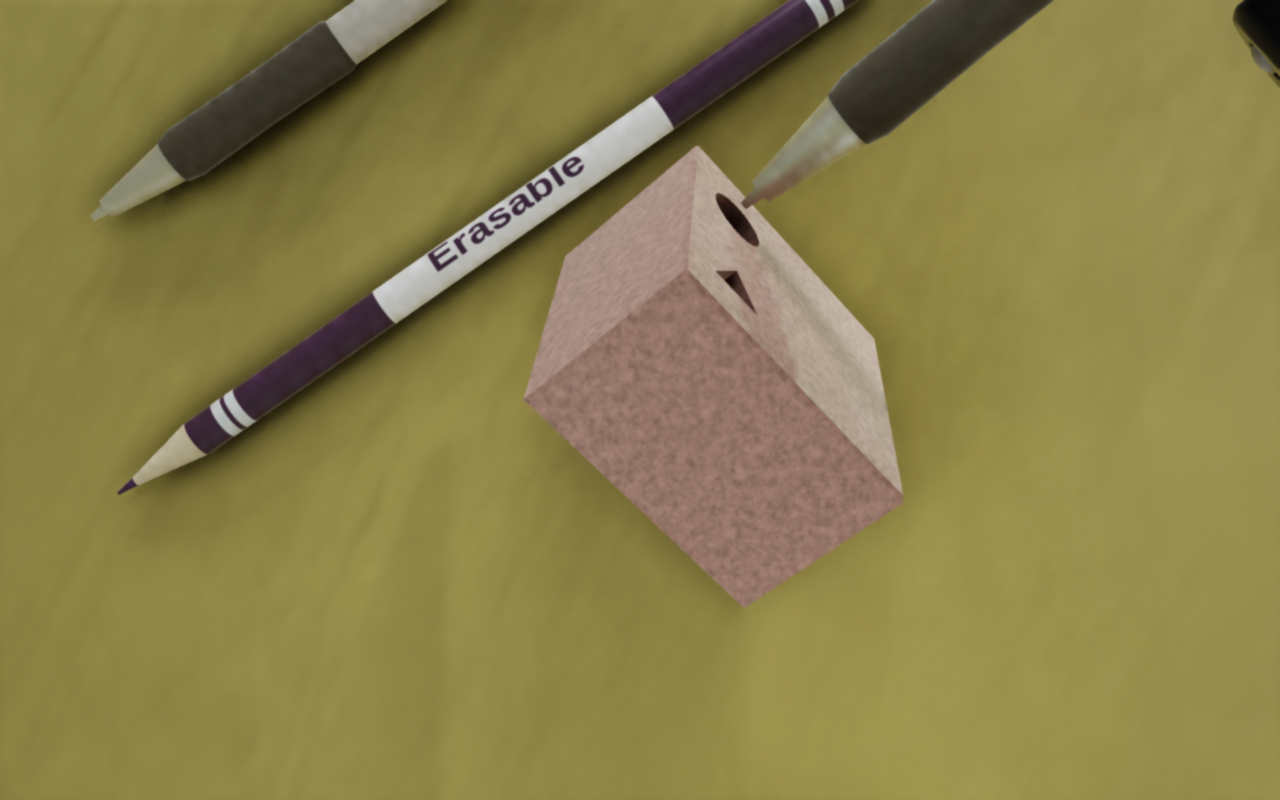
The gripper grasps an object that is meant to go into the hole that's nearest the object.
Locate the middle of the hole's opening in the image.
(737, 219)
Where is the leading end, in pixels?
(743, 205)
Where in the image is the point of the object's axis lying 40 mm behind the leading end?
(977, 10)
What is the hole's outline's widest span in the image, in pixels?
67 px
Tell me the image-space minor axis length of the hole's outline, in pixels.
16 px
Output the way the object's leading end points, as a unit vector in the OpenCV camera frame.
[-0.73, 0.58, 0.37]
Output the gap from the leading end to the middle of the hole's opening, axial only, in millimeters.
1.6 mm
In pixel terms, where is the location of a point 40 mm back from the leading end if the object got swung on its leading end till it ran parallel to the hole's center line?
(980, 14)
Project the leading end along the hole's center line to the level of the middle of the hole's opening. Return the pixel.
(735, 212)
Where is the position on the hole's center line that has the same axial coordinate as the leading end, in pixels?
(746, 212)
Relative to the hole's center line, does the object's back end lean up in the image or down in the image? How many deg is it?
up, 0.9°
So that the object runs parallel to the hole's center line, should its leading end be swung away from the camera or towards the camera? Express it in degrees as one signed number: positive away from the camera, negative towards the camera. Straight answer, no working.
0.5
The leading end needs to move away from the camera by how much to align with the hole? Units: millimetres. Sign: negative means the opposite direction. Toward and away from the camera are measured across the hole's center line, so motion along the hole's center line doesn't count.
-1.6
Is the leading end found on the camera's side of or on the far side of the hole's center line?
far side
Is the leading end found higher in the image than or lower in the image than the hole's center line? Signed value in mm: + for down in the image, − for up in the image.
-1.0
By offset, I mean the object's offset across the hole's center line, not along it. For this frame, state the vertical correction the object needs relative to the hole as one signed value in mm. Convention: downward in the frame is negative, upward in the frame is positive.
-1.0 mm
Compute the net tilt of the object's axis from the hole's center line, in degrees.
1.0°
